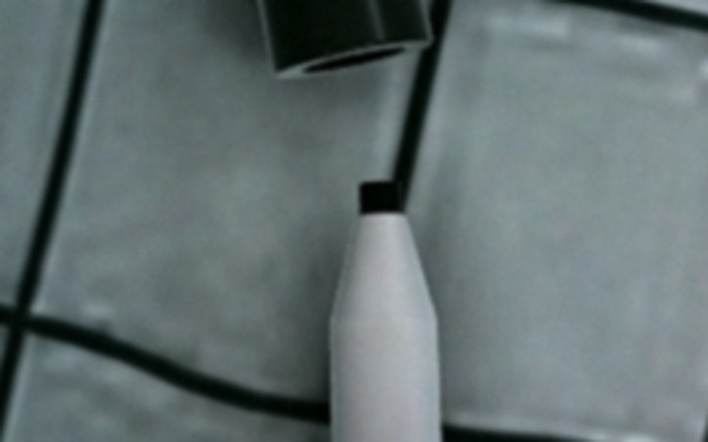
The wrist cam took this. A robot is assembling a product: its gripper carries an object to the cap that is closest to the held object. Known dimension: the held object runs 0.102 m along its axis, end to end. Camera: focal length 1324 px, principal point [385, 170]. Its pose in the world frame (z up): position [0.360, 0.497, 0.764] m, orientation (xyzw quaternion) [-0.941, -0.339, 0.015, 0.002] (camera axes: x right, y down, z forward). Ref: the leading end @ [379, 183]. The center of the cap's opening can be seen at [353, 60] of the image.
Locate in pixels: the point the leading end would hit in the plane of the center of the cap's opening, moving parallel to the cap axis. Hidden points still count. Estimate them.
[352, 58]
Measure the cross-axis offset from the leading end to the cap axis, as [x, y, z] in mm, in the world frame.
[0.0, 0.0, -1.7]
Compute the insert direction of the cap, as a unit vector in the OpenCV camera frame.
[-0.21, -0.98, 0.02]
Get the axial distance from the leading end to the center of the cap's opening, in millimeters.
12
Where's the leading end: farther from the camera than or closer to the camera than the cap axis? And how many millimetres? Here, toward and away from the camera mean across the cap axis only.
Unclear from this view: somewhere between 8 mm closer and 3 mm farther. A closer look or another angle would help.
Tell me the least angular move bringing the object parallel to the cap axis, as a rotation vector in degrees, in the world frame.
[5, 7, 10]
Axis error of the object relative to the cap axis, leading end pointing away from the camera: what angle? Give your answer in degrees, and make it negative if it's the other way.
8.4
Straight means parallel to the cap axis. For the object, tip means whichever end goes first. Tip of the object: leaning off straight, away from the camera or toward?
Away
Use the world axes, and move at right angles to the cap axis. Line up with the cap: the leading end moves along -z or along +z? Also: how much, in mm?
Can't tell exactly from this view: somewhere between 6 mm -z and 5 mm +z. A closer look or another angle would help.
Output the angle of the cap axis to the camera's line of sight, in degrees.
83.9
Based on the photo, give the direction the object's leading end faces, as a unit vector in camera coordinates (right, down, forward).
[-0.03, -0.99, 0.16]
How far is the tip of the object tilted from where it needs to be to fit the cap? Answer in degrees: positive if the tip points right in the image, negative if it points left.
+10.5°
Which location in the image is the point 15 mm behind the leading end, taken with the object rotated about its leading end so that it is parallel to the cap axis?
[412, 337]
